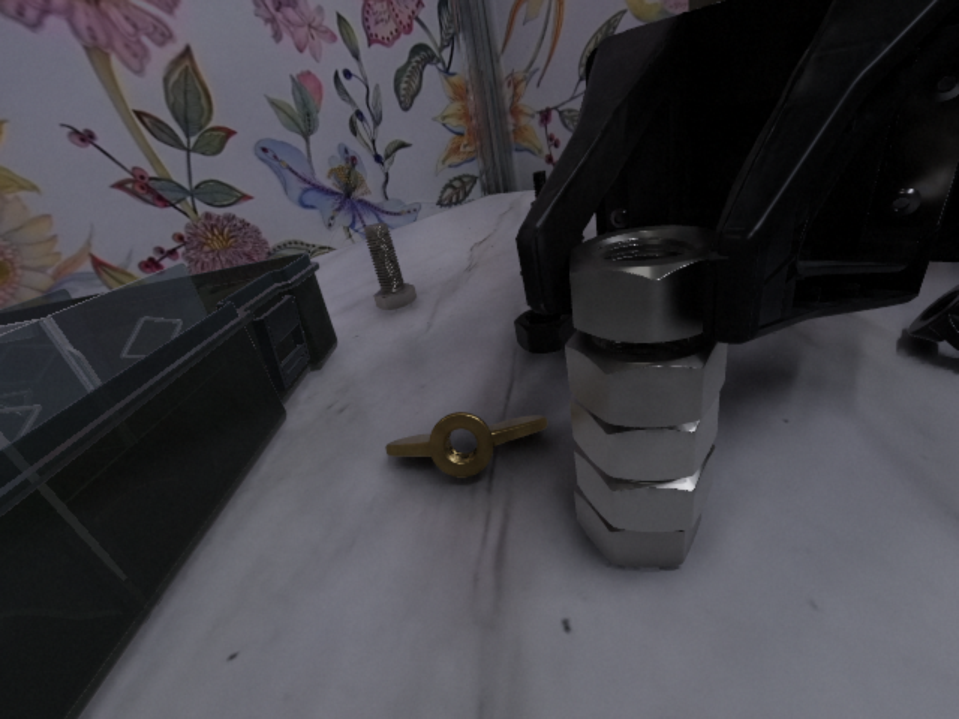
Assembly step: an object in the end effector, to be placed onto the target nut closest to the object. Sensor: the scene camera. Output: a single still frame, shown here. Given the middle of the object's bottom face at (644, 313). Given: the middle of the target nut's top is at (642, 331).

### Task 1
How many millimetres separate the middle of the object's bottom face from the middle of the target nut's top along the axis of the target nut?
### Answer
3 mm
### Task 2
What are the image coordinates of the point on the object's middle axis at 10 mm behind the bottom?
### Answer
(645, 256)
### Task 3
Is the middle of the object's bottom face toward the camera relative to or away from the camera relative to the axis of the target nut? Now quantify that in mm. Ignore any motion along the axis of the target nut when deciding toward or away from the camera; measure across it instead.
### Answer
2 mm away
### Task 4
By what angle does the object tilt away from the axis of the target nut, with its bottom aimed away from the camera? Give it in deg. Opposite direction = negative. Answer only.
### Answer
+1
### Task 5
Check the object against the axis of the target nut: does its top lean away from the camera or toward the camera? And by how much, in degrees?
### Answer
1 degree toward
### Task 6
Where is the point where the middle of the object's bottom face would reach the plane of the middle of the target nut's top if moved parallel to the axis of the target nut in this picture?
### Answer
(644, 327)
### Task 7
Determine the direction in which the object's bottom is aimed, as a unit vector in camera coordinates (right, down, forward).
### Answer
[0.17, 0.87, 0.46]
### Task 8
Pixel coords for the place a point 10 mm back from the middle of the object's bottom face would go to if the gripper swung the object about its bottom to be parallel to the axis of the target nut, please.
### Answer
(643, 256)
